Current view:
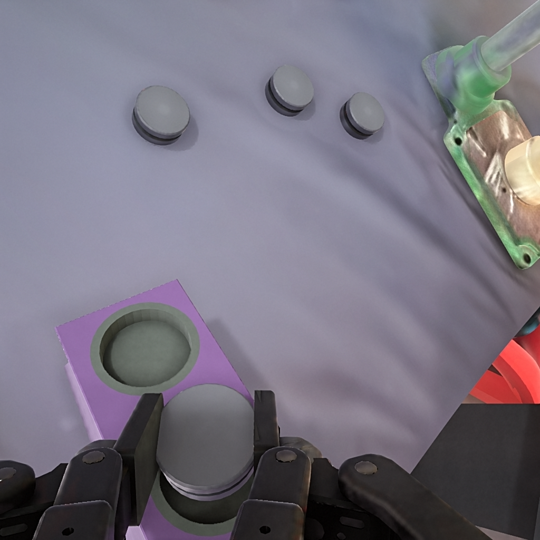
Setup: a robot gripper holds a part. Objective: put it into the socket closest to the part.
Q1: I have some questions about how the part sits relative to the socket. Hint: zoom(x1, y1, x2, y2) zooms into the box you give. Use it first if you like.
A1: zoom(120, 310, 350, 540)
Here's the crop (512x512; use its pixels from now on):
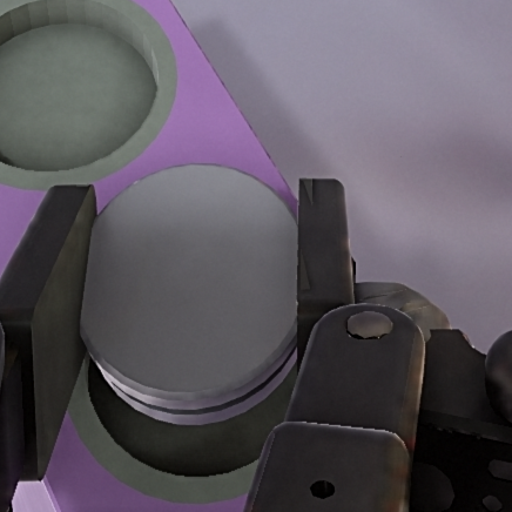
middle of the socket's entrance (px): (202, 348)
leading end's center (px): (200, 309)
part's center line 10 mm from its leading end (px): (195, 286)
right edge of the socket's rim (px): (318, 353)
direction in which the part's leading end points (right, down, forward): [-0.02, 0.63, 0.78]
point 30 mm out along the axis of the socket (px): (208, 281)
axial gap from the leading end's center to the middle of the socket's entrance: 14.2 mm
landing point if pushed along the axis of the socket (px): (198, 338)
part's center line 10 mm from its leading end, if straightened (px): (202, 285)

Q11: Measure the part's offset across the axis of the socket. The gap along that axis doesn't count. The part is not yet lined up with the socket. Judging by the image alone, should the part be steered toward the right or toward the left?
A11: Toward the right

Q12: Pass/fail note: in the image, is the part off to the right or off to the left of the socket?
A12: Off to the left

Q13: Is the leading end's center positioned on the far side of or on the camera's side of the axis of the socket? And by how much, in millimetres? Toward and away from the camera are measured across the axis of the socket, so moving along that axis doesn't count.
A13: 1.6 mm to the far side

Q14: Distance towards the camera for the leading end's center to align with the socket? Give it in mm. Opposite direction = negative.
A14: 1.6

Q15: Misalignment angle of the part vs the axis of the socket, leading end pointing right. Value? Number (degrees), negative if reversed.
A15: 5.8

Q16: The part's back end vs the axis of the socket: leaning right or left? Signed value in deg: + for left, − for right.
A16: 5.8

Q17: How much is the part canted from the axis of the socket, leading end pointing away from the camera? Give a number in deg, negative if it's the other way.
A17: 0.6
